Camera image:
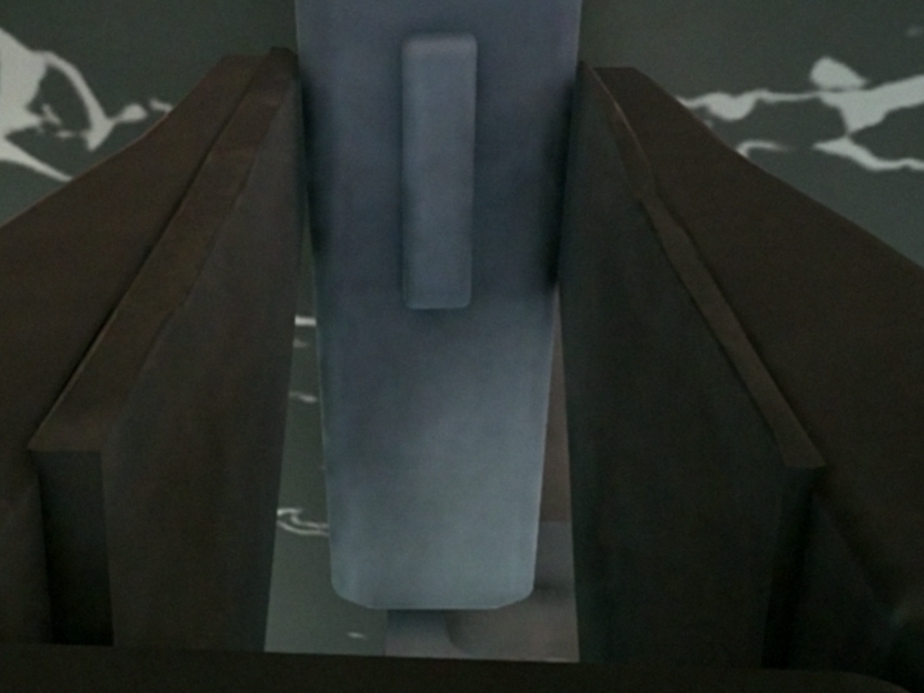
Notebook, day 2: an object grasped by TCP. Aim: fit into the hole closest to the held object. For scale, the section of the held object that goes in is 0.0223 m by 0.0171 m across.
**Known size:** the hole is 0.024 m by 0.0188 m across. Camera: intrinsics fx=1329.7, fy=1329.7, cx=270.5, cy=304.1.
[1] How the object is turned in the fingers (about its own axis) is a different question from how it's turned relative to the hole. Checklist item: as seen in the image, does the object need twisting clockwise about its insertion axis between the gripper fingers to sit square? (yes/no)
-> Yes
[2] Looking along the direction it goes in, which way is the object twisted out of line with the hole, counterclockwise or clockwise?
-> It's twisted 3° counterclockwise out of line.
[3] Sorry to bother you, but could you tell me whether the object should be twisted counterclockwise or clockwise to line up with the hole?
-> Clockwise
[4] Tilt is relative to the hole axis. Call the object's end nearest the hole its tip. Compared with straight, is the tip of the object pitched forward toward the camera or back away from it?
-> The tip is pitched forward toward the camera.
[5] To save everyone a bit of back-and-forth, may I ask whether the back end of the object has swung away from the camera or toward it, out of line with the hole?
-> Away
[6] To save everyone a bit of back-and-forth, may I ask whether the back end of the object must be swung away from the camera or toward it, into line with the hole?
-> Toward
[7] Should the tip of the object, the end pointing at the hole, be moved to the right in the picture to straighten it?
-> No
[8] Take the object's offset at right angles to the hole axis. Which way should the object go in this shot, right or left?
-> It should go right.
